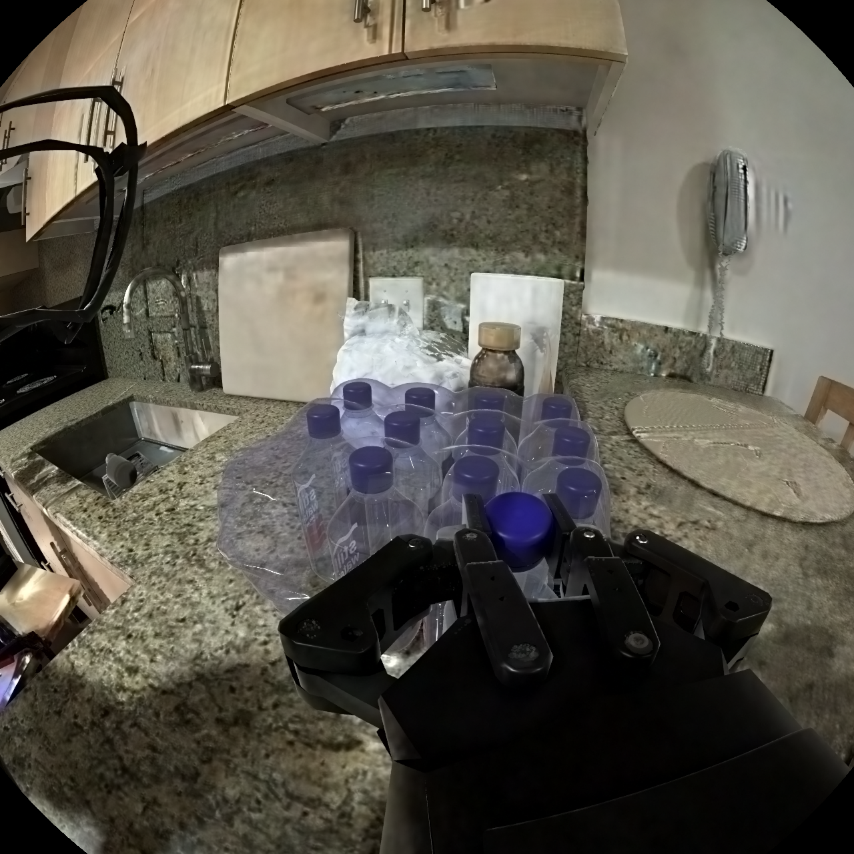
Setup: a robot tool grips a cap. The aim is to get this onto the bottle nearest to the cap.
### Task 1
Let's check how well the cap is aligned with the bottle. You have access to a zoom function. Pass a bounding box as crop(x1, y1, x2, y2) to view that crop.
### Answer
crop(430, 470, 570, 610)
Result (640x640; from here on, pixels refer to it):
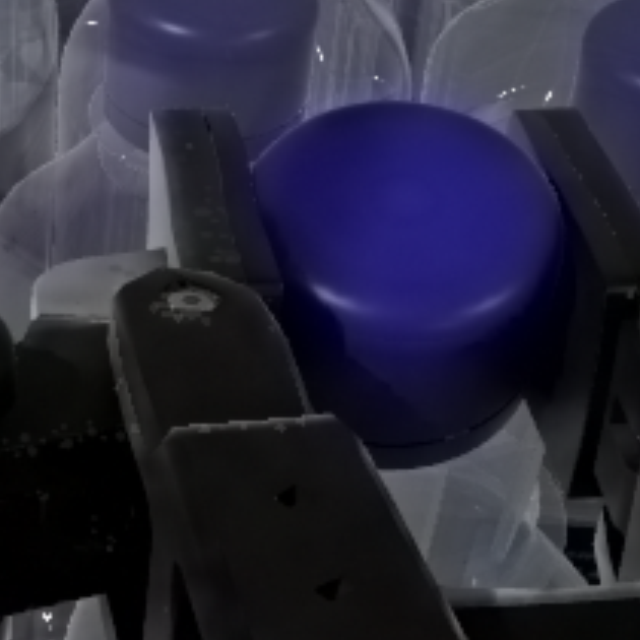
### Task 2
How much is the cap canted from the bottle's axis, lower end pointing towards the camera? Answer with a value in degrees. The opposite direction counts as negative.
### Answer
-9
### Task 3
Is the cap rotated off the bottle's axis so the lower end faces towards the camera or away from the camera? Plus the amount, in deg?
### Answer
9° away
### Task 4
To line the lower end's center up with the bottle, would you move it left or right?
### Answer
Right
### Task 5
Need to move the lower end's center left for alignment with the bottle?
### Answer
No
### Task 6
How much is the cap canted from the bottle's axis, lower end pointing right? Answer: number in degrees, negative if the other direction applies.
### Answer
0
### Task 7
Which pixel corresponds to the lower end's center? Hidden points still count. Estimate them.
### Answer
(380, 346)
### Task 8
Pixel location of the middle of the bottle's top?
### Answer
(442, 380)
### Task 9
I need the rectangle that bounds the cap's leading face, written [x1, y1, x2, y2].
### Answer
[225, 233, 532, 472]
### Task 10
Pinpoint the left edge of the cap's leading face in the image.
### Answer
(229, 318)
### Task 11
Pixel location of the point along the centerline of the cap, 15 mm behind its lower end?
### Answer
(398, 240)
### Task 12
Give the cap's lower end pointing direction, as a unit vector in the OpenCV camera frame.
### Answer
[0.05, 0.84, 0.55]
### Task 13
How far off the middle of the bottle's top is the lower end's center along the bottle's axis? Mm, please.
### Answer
5 mm
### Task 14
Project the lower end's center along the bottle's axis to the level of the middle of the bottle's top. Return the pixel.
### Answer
(373, 382)
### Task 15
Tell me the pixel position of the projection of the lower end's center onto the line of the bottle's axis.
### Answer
(450, 345)
